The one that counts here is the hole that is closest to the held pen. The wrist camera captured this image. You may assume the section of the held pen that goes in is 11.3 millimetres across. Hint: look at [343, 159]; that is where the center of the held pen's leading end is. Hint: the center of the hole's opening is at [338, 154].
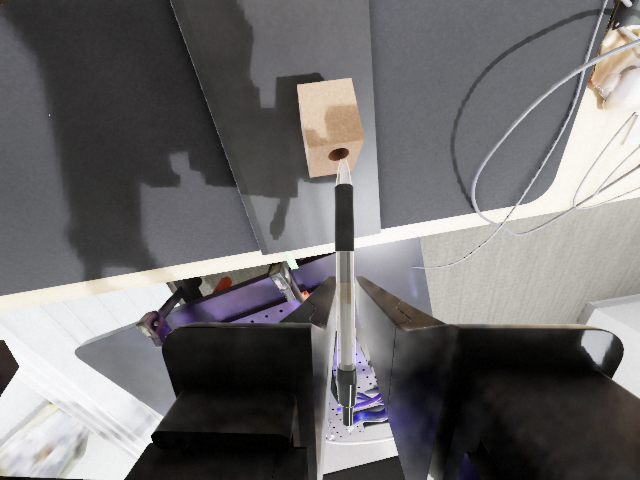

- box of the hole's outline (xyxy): [327, 147, 349, 160]
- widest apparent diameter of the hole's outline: 22 px
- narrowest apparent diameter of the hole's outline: 12 px
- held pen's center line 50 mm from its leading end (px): [344, 242]
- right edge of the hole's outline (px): [349, 151]
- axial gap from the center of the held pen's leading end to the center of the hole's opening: 6.2 mm
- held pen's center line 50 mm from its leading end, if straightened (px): [359, 241]
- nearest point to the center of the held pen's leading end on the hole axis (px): [340, 163]
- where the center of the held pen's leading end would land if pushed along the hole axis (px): [341, 150]

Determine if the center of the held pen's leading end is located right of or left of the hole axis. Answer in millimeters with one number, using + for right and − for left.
2.2

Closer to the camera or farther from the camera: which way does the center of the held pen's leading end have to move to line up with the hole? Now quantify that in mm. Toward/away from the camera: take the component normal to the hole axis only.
farther, 3.8 mm

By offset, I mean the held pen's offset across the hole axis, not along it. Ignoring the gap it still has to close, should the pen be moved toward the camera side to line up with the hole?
No

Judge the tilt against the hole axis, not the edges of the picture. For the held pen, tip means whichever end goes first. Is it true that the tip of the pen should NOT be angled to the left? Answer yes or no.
no

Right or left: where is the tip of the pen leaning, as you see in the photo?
right
